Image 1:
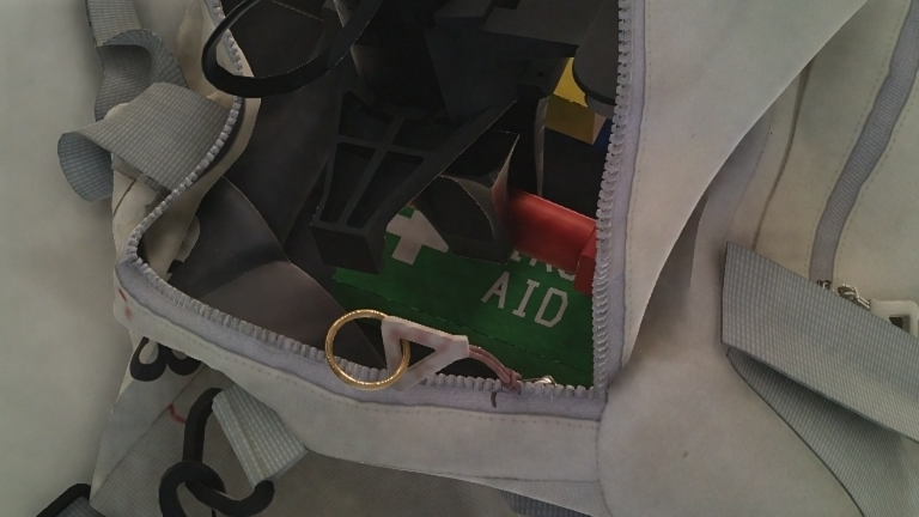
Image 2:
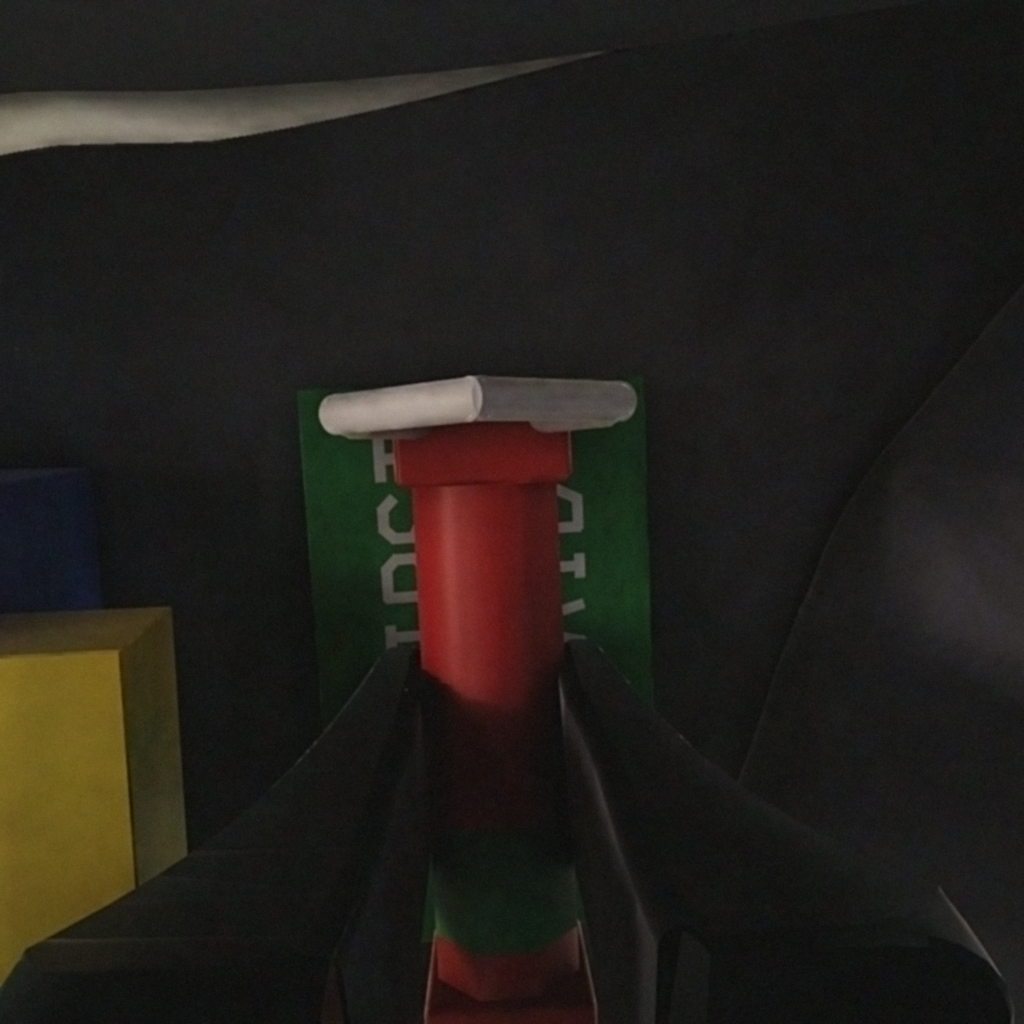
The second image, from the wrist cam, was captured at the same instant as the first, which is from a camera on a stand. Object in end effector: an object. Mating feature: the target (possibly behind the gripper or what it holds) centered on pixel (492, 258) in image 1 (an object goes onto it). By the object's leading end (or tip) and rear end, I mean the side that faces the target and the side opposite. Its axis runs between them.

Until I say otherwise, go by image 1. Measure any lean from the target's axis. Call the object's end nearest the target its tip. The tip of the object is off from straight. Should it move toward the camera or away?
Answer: away

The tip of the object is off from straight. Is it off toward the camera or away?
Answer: toward

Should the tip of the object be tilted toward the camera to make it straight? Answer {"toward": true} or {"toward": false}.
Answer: {"toward": false}

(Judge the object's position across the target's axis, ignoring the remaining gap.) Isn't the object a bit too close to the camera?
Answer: No

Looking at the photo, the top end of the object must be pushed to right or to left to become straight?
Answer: left

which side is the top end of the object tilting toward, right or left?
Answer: right

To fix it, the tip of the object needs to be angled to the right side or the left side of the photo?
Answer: It needs to be angled to the right side.

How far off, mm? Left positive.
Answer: -1.1 mm
